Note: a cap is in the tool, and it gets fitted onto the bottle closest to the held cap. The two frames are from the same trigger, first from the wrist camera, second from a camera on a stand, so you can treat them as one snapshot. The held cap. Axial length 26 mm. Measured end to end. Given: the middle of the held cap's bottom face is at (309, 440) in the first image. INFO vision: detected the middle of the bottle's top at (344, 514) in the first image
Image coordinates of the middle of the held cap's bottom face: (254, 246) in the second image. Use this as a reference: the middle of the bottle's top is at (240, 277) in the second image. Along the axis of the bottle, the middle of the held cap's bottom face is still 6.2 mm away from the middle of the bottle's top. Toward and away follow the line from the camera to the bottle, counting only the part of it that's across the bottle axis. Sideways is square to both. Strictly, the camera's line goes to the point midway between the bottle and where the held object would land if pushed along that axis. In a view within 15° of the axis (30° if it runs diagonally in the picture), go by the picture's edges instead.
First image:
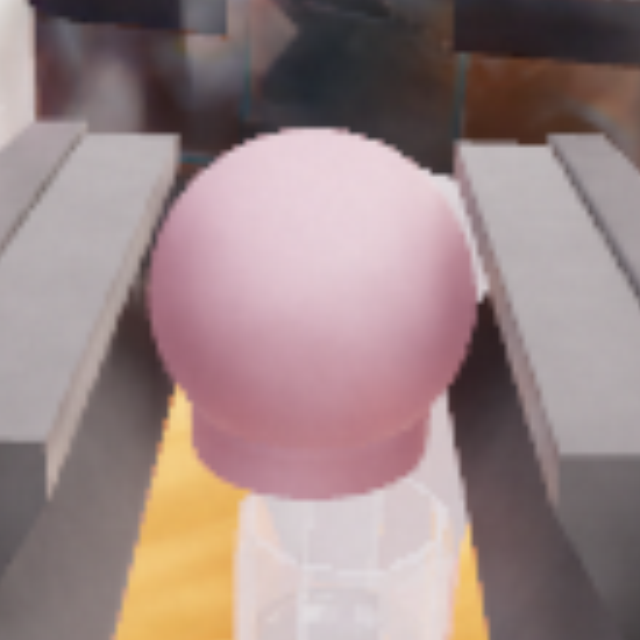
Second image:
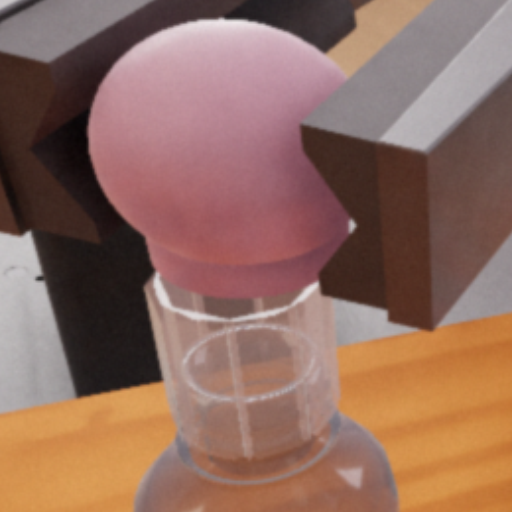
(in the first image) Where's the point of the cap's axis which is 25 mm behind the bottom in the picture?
(316, 145)
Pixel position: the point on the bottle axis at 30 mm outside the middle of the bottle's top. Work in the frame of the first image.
(362, 171)
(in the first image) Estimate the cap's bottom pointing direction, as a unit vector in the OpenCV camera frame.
[-0.03, 0.92, 0.40]
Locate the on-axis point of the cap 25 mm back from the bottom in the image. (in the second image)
(227, 38)
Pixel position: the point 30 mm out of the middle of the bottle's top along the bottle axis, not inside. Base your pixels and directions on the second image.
(206, 33)
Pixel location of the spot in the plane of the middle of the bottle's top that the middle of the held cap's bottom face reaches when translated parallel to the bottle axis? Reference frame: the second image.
(259, 290)
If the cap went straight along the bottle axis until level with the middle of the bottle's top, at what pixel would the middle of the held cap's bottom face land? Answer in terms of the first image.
(306, 503)
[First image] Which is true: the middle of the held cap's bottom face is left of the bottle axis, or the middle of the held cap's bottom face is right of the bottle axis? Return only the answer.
Left
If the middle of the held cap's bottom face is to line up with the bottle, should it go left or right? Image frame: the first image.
Right
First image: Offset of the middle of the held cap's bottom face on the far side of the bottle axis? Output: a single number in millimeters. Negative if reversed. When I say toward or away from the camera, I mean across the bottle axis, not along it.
+1.5
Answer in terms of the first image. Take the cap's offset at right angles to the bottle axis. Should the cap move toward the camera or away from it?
toward
